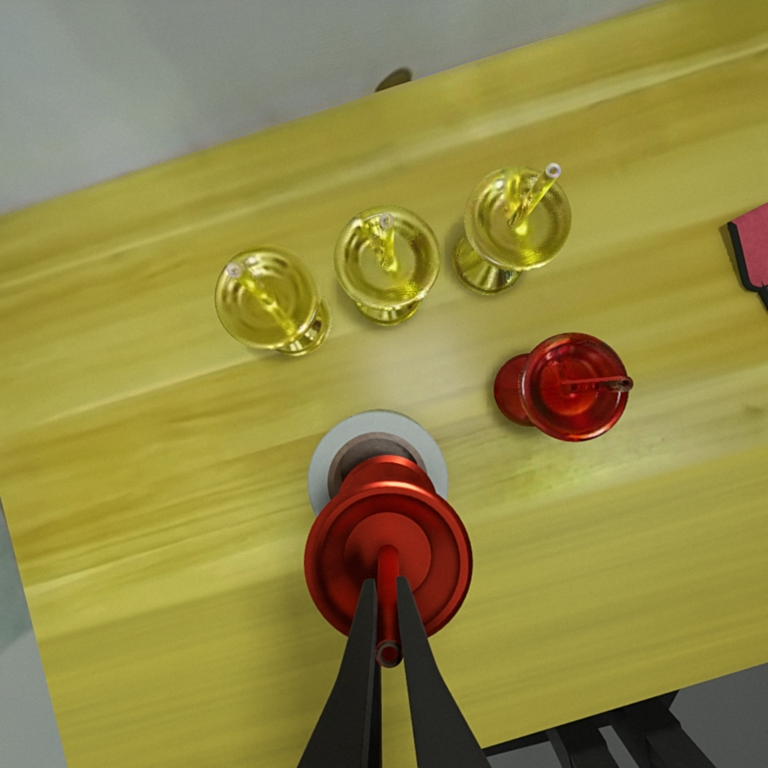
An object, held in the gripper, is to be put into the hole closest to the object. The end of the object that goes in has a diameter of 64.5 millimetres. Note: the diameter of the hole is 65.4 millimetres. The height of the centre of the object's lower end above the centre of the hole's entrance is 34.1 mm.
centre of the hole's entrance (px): (377, 482)
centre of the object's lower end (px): (387, 504)
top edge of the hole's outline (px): (377, 438)
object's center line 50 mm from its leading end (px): (388, 538)
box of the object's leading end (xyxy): [338, 455, 437, 554]
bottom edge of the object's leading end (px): (387, 555)
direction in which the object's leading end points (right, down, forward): [0.01, 0.01, 1.00]
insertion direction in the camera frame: [0.02, 0.03, 1.00]
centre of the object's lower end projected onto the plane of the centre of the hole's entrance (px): (387, 490)
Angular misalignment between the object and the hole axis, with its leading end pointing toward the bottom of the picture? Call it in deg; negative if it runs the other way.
-1
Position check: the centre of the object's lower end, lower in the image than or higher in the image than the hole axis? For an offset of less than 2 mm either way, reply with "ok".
lower
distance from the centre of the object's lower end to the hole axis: 10 mm
